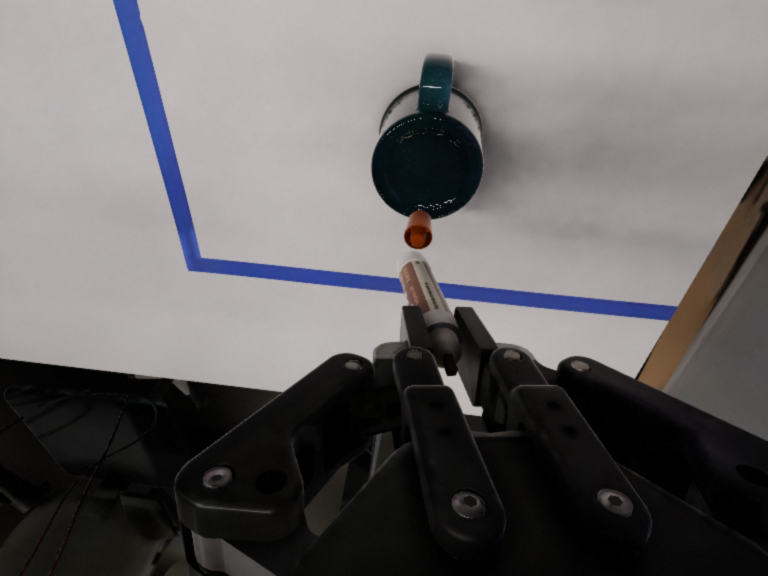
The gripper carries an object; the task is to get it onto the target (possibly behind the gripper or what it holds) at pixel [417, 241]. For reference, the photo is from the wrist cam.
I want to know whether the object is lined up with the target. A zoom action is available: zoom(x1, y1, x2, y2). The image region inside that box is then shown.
zoom(360, 220, 480, 340)
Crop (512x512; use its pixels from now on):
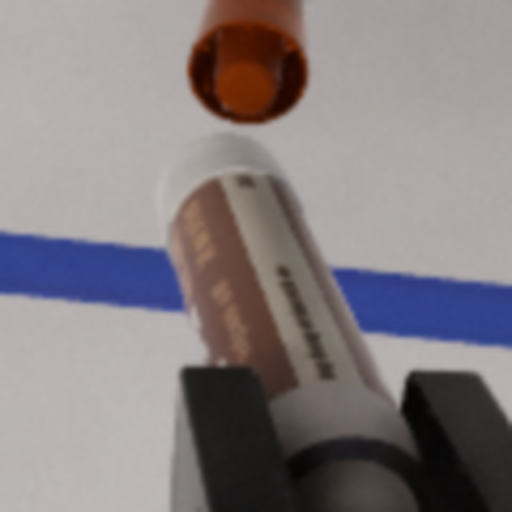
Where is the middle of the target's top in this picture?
[245, 93]
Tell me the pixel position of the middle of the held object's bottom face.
[222, 196]
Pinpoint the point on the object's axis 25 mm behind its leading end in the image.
[246, 260]
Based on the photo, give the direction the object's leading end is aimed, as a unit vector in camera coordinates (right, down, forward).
[-0.06, -0.36, 0.93]
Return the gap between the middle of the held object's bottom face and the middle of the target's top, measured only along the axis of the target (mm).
26.7
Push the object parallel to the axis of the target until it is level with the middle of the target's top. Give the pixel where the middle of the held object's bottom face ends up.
[233, 94]
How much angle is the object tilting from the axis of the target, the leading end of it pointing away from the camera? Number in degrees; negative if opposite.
17
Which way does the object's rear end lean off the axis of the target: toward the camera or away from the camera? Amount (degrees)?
17° toward
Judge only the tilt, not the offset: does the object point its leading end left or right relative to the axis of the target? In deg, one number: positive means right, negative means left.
-9
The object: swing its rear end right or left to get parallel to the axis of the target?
Left
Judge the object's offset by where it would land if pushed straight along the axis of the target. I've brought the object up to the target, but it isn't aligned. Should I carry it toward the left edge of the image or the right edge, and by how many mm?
The right edge, 1.8 mm
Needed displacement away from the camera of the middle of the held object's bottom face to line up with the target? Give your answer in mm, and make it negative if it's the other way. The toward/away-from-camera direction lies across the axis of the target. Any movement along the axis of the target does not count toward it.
-0.5
